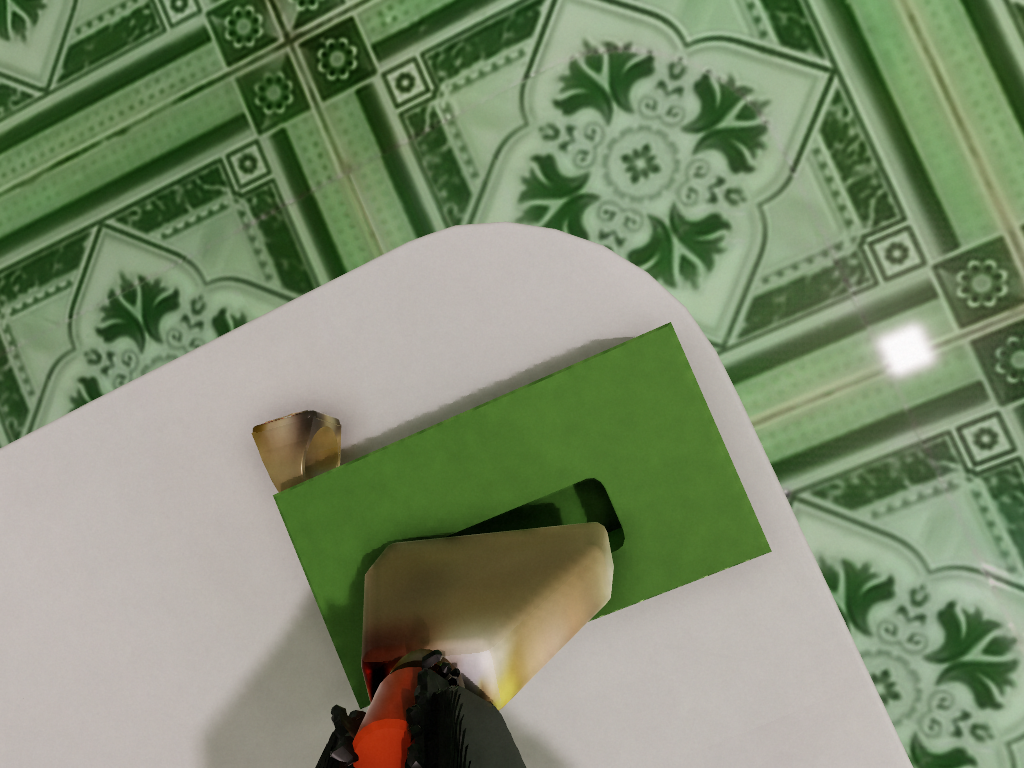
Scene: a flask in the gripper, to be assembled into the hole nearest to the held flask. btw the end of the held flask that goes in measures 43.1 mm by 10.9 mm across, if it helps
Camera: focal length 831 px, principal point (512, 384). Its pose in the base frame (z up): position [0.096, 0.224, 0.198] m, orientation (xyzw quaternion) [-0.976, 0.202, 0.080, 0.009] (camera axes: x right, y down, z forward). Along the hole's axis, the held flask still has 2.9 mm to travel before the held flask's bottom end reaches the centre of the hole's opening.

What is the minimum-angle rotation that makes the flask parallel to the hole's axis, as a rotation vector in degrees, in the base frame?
[-9, 8, 0]

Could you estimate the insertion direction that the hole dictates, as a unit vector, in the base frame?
[0.00, 0.00, -1.00]

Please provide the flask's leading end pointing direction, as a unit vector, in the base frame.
[0.14, 0.16, -0.98]

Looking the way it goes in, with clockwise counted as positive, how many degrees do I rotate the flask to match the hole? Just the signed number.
-14

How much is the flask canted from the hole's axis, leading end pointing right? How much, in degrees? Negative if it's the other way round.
3

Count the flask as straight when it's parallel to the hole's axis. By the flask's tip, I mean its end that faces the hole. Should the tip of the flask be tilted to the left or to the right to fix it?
The tip should be tilted to the left.

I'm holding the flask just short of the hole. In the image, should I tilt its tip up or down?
Down

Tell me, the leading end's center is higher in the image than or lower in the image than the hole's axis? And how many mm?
0.6 mm higher

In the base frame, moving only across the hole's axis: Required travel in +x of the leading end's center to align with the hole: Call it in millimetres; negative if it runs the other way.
-0.5

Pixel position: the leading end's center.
(498, 555)

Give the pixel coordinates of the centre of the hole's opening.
(500, 555)

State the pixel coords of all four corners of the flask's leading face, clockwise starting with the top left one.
(387, 540), (605, 517), (615, 572), (399, 591)

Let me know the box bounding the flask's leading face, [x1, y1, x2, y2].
[387, 517, 615, 591]

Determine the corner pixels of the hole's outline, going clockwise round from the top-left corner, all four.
(376, 565), (598, 473), (630, 545), (405, 634)

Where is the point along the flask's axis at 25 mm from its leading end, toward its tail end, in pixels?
(461, 621)

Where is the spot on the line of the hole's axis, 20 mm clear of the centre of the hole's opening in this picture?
(479, 582)

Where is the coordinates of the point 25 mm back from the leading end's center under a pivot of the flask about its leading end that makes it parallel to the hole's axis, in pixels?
(470, 591)

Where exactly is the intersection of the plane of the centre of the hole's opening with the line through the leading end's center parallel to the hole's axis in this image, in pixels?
(501, 552)
